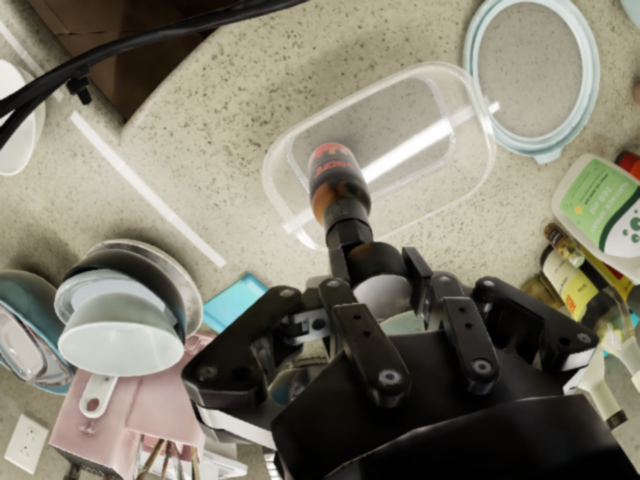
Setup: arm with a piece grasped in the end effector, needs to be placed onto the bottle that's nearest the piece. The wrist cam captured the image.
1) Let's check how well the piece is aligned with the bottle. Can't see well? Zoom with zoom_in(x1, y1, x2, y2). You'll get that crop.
zoom_in(300, 180, 440, 320)
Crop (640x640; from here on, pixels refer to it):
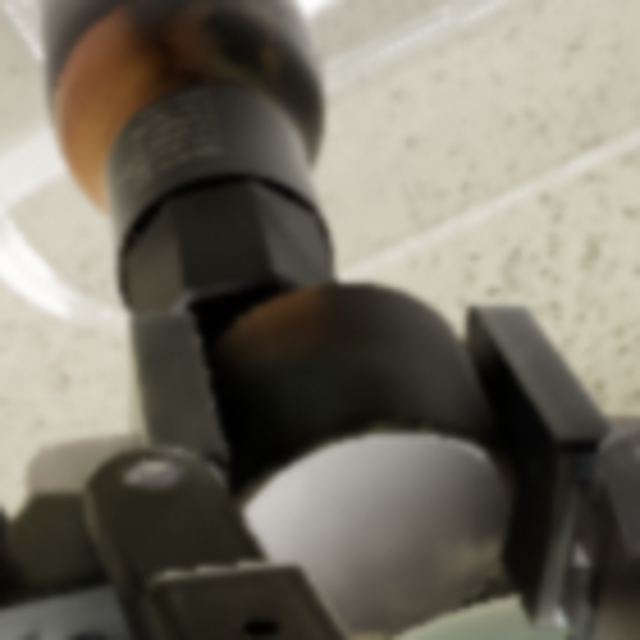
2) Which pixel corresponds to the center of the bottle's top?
[248, 367]
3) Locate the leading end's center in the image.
[330, 397]
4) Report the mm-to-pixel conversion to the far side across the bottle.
6.3
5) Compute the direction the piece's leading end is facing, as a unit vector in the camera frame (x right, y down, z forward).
[-0.04, -0.56, 0.83]
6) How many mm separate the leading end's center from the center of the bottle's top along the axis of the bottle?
9.4 mm
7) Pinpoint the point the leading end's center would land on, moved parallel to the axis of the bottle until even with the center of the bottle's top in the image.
[317, 349]
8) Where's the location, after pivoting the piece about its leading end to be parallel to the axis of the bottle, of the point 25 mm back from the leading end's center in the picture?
[370, 545]
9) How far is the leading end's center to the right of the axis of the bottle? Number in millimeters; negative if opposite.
8.9
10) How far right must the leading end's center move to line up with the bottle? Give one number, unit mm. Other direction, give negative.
-8.9
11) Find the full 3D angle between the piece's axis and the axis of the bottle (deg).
0°
